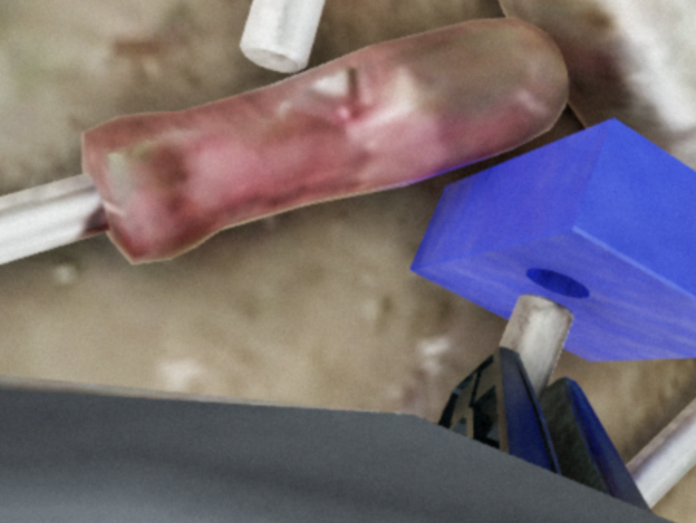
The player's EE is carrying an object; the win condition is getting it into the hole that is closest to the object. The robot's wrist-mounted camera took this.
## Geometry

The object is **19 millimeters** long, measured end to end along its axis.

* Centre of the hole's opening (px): (557,283)
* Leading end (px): (547,303)
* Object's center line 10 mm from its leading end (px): (525,359)
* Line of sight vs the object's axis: 78 degrees
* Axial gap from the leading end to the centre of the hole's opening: 5.3 mm
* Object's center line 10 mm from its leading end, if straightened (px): (527,359)
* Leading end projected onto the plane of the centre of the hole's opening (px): (558,274)

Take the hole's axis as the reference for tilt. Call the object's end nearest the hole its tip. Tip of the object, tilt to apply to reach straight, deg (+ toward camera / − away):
-3°

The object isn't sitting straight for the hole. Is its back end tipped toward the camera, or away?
Away

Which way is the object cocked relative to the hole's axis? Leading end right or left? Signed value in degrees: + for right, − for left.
+1

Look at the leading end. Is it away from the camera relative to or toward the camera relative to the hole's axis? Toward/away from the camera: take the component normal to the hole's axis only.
Toward

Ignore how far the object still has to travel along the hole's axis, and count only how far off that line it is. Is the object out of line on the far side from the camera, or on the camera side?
On the camera side, 4.9 mm.
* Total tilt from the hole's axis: 3 degrees
